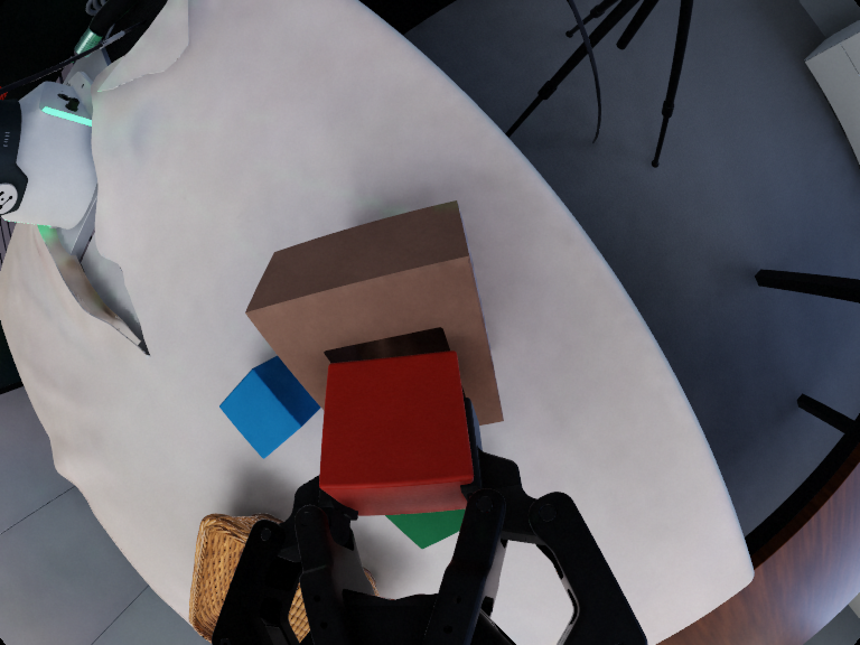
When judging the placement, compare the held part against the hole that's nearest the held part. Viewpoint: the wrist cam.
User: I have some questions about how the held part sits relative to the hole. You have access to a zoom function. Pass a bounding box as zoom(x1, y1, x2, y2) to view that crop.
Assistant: zoom(240, 220, 530, 510)
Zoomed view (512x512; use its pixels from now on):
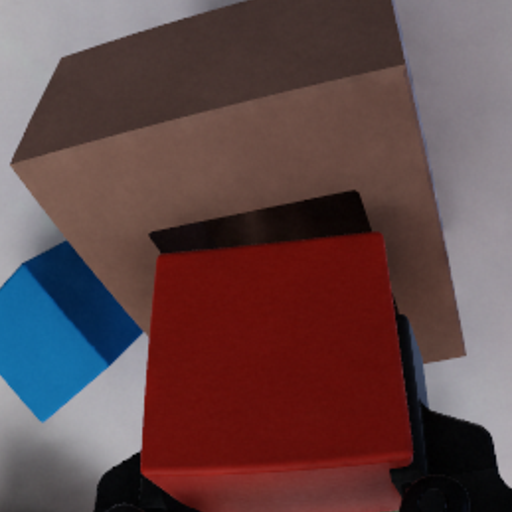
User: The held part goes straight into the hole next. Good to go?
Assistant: Not yet. Tilt the held part's rear end 3 deg left and 5 deg toward the camera, pivoting on its leading end. Roll it 9 deg counterclockwise, as seen from its rear end. Shift the held part 1 mm left. Then push it straight in.
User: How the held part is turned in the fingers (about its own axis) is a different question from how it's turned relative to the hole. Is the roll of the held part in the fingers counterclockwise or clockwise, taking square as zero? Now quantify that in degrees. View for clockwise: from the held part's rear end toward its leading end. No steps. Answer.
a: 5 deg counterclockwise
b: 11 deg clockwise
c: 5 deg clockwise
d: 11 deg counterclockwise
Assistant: b
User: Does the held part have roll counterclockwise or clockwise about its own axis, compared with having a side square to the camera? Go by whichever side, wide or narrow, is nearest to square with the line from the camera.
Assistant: counterclockwise
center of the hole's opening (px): (282, 278)
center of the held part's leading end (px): (284, 298)
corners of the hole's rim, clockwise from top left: (146, 232), (358, 188), (399, 315), (226, 343)
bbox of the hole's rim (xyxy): [146, 188, 399, 343]
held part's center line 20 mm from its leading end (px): (286, 373)
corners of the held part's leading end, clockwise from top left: (155, 251), (382, 227), (387, 333), (210, 350)
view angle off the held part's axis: 60 deg
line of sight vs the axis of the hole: 53 deg
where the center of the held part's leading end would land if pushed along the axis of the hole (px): (284, 278)
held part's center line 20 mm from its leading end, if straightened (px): (282, 370)
